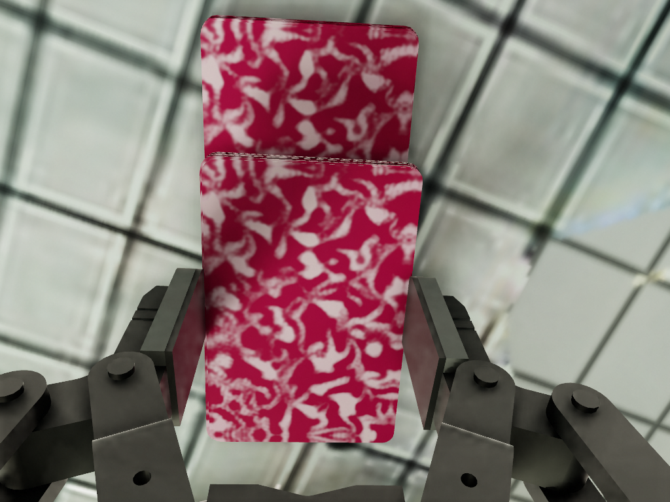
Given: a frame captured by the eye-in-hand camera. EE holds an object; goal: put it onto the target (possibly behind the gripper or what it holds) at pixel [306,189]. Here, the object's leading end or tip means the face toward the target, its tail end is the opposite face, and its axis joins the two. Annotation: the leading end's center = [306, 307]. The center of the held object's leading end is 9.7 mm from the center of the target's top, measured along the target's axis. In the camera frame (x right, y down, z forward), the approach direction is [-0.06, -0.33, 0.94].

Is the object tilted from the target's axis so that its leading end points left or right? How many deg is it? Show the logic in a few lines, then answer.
Leading end at [306, 307]
10 mm back along its center line: [306, 323]
If it were straight, that would be at [306, 323]
The difference has a component of 0.1 px left
At about 3.65 px/mm, that's 0.1 / 3.65 = 0.0 mm
Its tail end leans asin(0.0 / 10) = 0° that way
Answer: 0°

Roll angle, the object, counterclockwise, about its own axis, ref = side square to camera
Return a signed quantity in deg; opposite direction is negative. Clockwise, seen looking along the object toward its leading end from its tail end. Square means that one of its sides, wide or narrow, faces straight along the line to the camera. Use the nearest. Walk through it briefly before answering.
Across its leading end, its midline runs from [206, 304] to [403, 310]
Square to the camera, that would run from [206, 309] to [403, 306]
So it's rolled about 3° clockwise
Answer: -3

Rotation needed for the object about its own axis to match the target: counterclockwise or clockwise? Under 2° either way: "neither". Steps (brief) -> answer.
Across its leading end, its midline runs from [206, 304] to [403, 310]
Matched to the target, that would run from [206, 305] to [403, 309]
So it's rolled about 1° clockwise
Answer: neither

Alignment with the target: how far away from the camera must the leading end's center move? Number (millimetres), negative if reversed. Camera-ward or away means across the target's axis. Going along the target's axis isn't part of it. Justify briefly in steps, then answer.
Leading end at [306, 307], target at [306, 189]
Gap along the axis ≈ 9.7 mm
Pushed straight on, it lands at [306, 294]
Its miss has a component of 104.5 px away from the camera
Scale that way ≈ 3.16 px/mm
Offset = 104.5 / 3.16 = 33.1 mm
Answer: -33.1

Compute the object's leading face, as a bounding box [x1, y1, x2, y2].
[203, 151, 420, 432]

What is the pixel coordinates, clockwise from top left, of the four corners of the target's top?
[198, 15], [422, 28], [393, 328], [209, 325]

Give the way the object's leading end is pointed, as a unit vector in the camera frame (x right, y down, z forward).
[-0.06, -0.34, 0.94]

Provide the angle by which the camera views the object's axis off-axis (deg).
26°

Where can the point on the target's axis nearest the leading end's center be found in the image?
[306, 197]

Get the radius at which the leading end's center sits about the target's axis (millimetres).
33.0 mm
